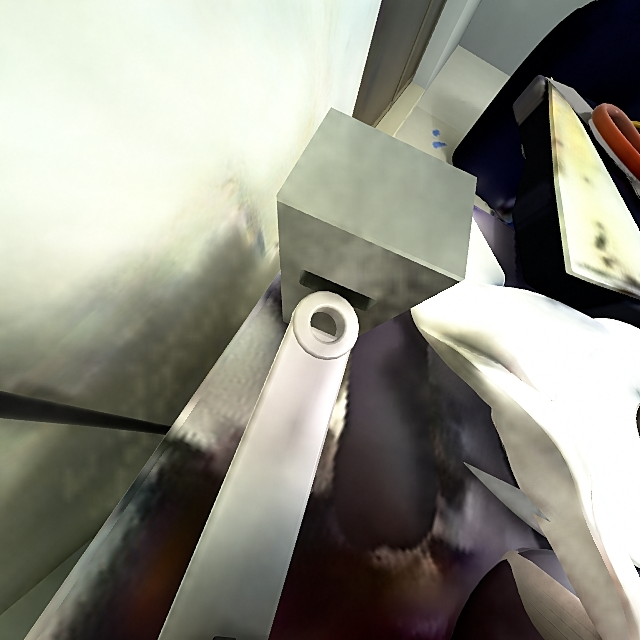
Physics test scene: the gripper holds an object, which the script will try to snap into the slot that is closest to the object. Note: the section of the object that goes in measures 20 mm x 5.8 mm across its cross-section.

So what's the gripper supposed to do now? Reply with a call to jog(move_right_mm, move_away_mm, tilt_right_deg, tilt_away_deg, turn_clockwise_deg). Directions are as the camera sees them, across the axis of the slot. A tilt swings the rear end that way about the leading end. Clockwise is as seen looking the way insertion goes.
jog(-0.2, -2.2, -1, 0, -9)
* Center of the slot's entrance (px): (336, 292)
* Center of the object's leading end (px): (335, 296)
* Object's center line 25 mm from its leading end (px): (307, 375)
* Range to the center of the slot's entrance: 5.7 cm
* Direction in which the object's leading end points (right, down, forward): [0.33, -0.89, 0.32]
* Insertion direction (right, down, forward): [0.34, -0.88, 0.32]
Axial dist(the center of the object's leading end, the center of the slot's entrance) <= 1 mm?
Yes
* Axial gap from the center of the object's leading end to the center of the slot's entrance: 0.5 mm
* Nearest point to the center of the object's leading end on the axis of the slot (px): (335, 293)
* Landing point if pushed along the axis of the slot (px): (335, 295)
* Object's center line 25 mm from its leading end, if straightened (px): (305, 375)
